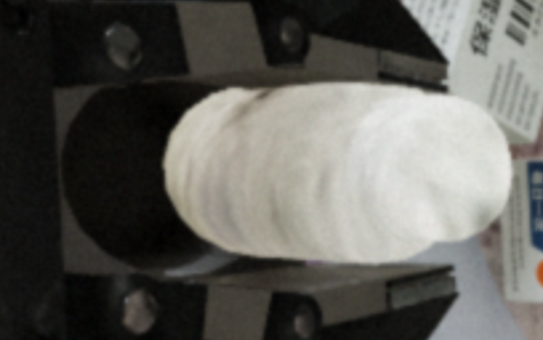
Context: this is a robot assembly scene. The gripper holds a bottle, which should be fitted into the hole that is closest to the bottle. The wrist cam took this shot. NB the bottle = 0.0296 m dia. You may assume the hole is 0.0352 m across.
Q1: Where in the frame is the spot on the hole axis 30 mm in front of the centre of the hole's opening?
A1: (301, 172)

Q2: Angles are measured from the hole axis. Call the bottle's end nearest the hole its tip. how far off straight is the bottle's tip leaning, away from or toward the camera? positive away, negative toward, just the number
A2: +5.1°

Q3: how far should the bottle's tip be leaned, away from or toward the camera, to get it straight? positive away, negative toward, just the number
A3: -5.1°

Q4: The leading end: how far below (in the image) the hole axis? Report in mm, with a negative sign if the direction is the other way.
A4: -0.1

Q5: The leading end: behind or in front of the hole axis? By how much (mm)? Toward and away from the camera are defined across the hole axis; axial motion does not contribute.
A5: Behind, 9.5 mm

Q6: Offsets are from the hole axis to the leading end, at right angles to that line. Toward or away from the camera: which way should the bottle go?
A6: Toward the camera

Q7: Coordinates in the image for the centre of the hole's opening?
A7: (183, 172)

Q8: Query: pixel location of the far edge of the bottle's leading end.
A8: (331, 171)

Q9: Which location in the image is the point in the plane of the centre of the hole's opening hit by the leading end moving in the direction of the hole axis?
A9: (239, 171)

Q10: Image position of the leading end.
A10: (252, 171)

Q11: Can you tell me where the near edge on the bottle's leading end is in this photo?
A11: (158, 171)
